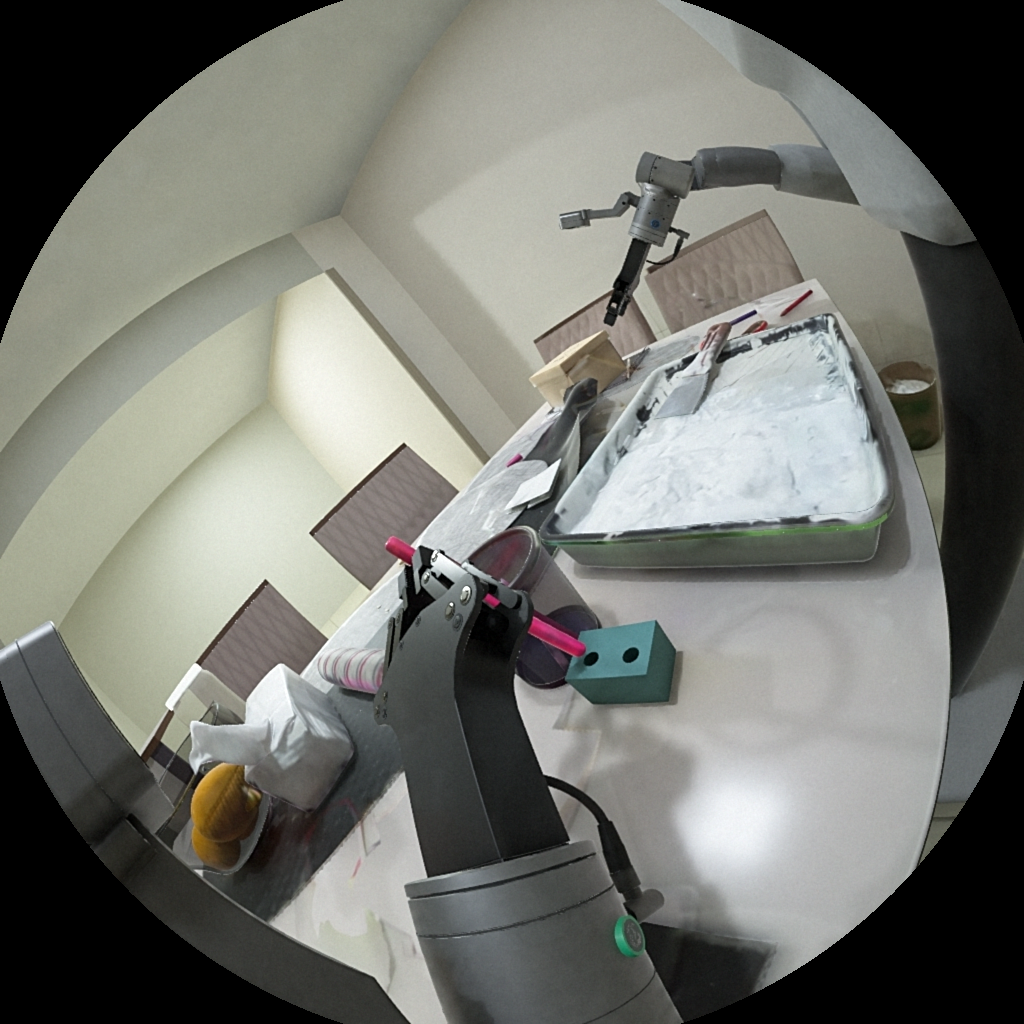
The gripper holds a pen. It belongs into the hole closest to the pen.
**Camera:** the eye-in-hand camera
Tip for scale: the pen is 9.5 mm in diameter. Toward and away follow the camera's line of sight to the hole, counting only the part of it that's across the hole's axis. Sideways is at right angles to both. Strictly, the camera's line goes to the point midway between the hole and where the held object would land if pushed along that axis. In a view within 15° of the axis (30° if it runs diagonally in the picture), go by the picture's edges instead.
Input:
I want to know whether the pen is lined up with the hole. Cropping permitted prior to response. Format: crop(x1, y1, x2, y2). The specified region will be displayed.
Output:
crop(520, 600, 620, 700)
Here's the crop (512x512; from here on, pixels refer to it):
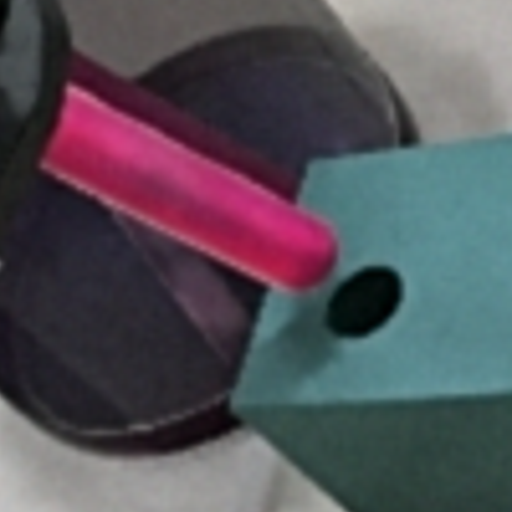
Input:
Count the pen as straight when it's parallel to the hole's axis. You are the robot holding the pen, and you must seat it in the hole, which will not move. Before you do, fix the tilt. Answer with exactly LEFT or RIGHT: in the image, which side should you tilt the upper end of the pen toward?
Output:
RIGHT
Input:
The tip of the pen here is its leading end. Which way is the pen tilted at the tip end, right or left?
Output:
Right
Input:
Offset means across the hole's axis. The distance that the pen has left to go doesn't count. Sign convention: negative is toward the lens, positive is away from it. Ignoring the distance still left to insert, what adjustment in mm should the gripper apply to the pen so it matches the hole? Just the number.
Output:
-3
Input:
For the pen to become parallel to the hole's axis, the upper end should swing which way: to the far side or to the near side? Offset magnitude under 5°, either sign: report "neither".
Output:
near side
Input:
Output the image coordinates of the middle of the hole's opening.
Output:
x=364, y=302
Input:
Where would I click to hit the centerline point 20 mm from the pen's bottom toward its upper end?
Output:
x=191, y=198
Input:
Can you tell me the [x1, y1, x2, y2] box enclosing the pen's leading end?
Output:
[294, 229, 344, 296]
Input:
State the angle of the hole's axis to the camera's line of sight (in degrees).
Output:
45
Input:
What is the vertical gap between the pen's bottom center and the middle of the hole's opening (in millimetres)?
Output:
7
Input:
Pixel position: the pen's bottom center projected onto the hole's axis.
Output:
x=334, y=271
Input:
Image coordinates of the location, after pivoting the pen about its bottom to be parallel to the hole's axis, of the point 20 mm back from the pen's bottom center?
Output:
x=232, y=171
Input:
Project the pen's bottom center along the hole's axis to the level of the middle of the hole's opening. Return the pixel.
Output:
x=348, y=293
